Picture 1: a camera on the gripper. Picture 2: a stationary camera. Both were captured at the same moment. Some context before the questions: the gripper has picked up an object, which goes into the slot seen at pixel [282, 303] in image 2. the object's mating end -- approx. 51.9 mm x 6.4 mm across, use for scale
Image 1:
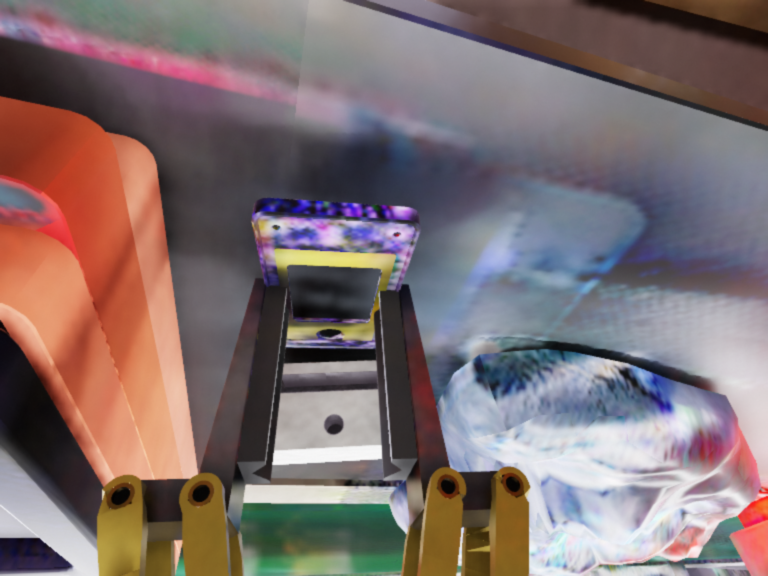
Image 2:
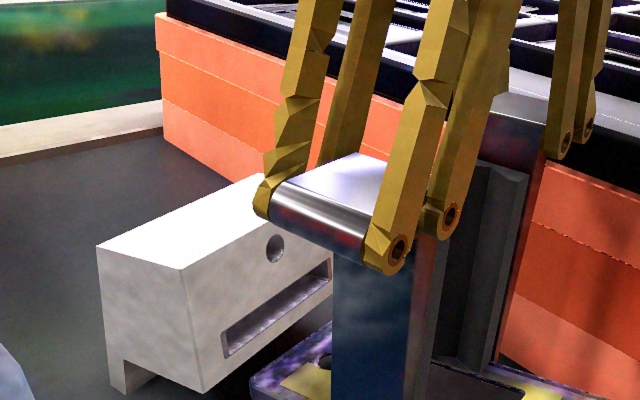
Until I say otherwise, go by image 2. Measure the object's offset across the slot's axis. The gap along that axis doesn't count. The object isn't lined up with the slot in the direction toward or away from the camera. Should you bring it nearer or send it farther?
Nearer
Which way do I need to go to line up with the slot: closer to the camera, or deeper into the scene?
Closer to the camera.
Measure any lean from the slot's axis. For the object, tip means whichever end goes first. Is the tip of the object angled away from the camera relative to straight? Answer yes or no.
yes
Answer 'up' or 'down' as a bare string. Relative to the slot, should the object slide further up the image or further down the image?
up
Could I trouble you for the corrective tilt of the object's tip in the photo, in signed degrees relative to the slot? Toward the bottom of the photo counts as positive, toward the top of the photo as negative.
+2°
